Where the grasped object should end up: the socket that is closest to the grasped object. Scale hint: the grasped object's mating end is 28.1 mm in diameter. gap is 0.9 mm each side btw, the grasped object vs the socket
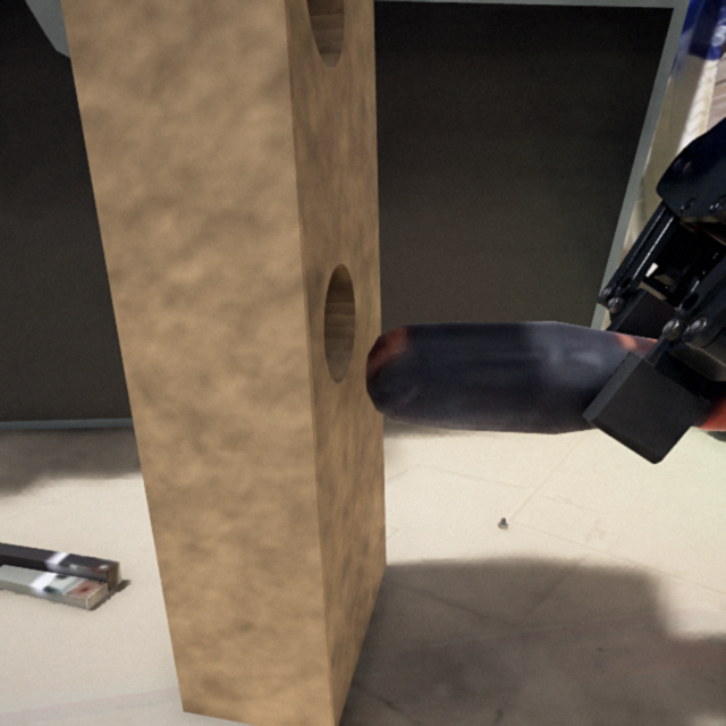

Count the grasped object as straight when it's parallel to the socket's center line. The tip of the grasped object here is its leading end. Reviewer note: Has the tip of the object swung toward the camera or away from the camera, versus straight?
The tip has swung 7.1° toward the camera.

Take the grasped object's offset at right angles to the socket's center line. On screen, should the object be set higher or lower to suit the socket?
higher

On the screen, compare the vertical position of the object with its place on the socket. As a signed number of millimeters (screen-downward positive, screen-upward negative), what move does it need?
-12 mm

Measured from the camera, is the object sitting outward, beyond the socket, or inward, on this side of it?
Outward

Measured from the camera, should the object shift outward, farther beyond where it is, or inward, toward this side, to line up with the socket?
Inward
